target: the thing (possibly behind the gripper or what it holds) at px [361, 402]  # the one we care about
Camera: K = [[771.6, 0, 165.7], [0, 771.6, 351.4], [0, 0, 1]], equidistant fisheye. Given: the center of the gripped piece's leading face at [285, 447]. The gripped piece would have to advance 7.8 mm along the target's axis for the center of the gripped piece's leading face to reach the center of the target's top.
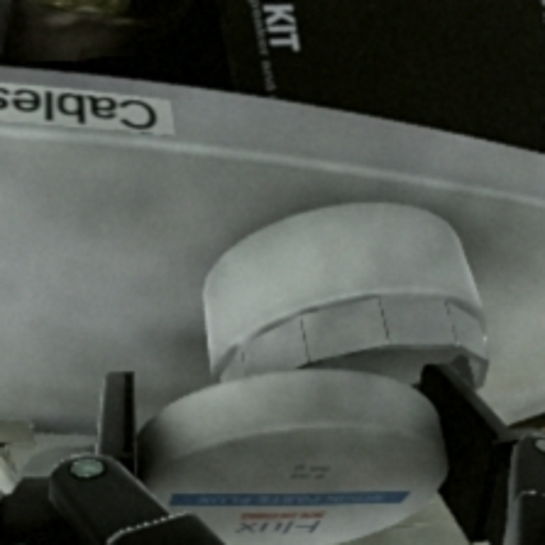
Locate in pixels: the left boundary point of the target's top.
[229, 426]
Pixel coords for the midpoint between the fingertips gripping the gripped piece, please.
[276, 399]
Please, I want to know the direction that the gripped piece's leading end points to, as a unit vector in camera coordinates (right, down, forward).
[-0.04, -0.83, 0.55]
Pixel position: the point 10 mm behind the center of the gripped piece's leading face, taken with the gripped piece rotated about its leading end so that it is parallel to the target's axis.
[292, 494]
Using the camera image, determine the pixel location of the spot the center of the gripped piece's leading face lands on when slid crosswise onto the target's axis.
[368, 436]
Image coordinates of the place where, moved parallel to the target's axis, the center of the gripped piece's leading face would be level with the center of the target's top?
[279, 412]
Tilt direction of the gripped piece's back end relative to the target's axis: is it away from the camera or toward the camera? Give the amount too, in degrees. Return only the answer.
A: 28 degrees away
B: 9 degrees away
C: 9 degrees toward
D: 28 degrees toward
C
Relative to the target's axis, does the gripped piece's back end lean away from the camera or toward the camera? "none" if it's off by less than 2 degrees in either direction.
Toward
